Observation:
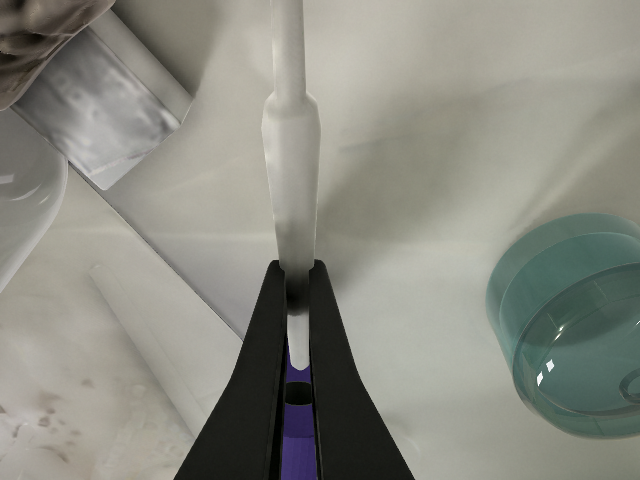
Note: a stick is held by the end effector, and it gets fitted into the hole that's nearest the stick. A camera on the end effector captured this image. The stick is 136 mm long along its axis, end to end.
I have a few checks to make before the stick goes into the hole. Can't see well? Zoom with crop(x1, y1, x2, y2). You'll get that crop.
crop(170, 260, 390, 480)
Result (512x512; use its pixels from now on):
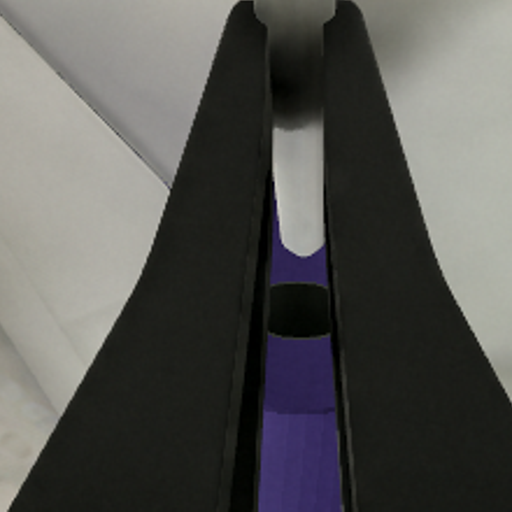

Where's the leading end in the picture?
[304, 247]

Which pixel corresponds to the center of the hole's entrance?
[298, 309]

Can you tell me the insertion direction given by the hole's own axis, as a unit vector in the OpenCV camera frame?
[-0.08, 0.85, 0.51]

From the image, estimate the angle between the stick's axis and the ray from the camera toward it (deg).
26 deg

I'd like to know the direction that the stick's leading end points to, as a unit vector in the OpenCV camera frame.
[-0.01, 0.62, 0.79]

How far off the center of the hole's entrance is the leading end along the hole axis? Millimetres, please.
13 mm

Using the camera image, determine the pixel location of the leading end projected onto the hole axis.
[304, 237]

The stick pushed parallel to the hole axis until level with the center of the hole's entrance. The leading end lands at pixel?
[298, 320]

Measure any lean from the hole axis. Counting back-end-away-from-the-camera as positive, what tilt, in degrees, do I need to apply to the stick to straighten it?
21 degrees

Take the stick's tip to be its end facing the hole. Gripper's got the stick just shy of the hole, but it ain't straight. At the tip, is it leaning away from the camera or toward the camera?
Away

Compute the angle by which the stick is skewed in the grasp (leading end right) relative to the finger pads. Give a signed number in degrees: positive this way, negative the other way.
0

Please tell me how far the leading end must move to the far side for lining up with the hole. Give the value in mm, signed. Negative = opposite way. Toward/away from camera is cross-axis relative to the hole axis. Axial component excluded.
2

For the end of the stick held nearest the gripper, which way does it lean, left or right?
left

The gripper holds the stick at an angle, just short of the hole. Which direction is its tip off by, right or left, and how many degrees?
Right, 3 degrees

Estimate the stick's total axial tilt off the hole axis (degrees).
21 deg
